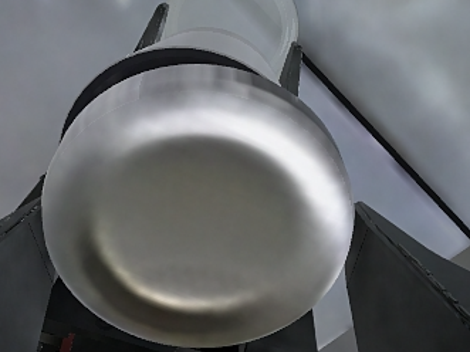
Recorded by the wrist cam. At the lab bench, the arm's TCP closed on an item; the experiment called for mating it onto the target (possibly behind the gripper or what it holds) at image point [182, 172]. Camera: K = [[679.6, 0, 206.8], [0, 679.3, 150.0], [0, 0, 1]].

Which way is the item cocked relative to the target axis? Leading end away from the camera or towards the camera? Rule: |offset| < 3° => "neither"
towards
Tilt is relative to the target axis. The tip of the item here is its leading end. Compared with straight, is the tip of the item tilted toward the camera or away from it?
The tip is tilted 5° toward the camera.
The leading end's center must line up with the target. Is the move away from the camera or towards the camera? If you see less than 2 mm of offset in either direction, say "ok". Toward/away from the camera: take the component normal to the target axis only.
ok
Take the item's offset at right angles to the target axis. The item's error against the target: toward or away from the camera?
Toward
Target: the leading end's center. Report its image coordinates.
(198, 202)
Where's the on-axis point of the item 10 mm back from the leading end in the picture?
(197, 229)
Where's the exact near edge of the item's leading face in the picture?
(240, 69)
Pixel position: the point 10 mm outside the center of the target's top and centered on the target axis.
(177, 189)
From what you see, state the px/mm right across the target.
4.1
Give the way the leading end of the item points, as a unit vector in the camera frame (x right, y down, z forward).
[0.02, -0.47, 0.88]
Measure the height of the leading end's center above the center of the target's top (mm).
16.1 mm
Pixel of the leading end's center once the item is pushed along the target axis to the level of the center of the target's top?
(206, 173)
